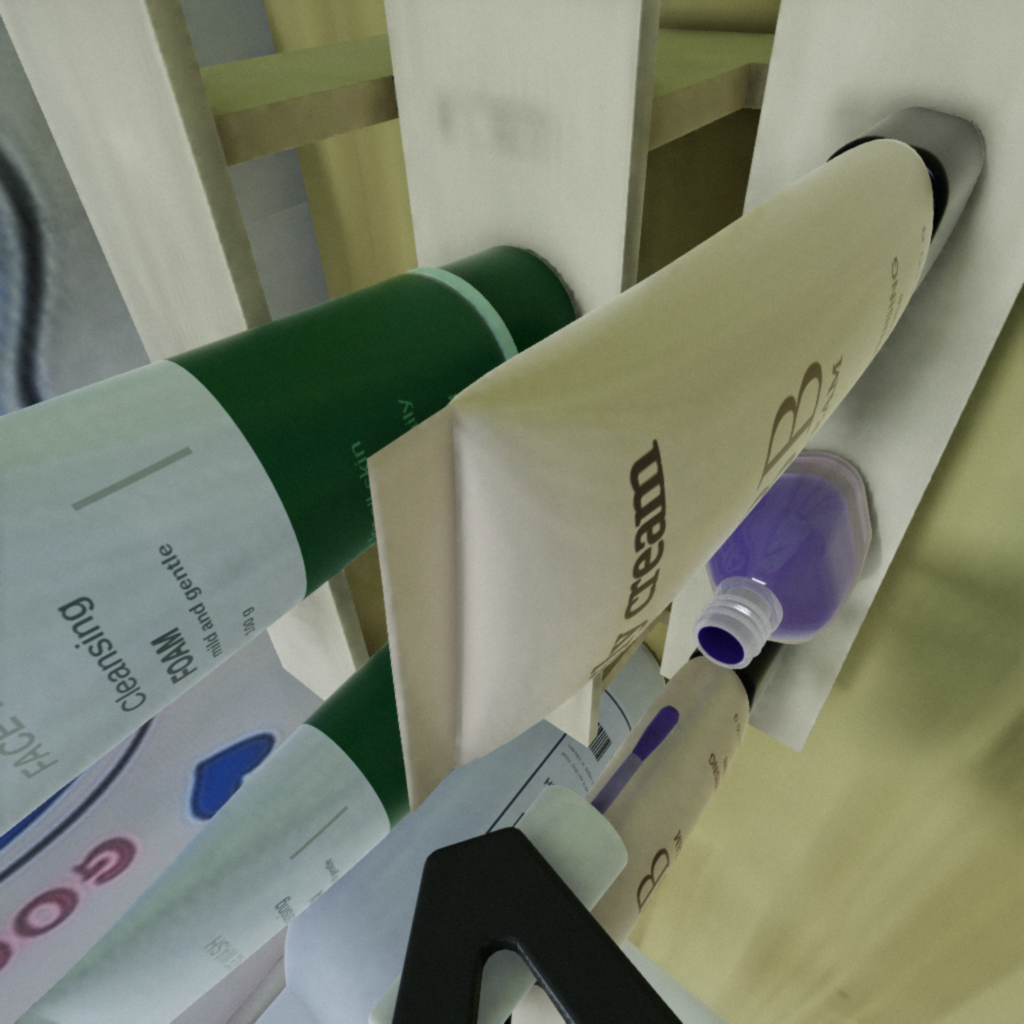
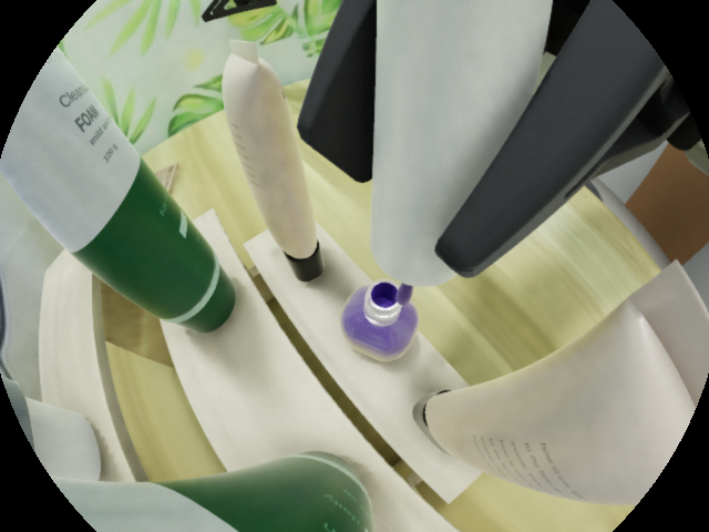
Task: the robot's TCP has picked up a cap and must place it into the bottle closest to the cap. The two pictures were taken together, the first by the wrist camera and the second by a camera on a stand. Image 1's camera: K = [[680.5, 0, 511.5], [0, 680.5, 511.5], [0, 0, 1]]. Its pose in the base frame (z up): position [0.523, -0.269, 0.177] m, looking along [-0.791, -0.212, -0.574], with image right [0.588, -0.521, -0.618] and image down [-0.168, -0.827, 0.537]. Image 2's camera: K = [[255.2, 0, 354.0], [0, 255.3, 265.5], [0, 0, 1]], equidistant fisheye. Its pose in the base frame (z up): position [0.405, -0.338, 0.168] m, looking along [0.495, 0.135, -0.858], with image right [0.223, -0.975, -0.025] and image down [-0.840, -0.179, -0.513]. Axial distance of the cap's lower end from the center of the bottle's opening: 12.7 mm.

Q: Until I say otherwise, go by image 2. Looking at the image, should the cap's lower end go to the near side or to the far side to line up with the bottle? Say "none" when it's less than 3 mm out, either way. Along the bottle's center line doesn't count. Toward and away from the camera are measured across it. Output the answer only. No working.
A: Far side
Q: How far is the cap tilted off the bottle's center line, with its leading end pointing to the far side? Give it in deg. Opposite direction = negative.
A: 2
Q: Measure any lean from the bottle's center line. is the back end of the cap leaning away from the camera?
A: no
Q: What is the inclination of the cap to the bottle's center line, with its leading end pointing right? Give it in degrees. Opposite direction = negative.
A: 1
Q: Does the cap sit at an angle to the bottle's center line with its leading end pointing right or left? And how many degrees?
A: Right, 1 degree
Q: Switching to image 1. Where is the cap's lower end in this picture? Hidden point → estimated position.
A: (672, 711)
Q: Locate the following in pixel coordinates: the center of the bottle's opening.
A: (720, 645)
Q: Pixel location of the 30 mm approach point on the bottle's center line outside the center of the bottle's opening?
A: (639, 764)
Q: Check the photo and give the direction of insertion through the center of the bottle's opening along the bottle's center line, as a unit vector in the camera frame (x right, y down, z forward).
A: [0.62, -0.54, 0.57]
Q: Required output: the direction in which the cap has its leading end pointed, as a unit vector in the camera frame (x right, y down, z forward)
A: [0.66, -0.52, 0.55]
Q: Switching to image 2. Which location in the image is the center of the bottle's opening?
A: (384, 294)
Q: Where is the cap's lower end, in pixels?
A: (402, 300)
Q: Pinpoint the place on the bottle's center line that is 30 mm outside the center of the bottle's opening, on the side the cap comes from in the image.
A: (395, 238)
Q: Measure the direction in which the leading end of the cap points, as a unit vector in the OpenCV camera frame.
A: [0.06, 0.48, 0.87]
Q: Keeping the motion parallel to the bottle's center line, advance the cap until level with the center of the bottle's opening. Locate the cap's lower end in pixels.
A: (396, 316)
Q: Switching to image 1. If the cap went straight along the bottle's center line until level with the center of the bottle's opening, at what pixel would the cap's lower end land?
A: (703, 665)
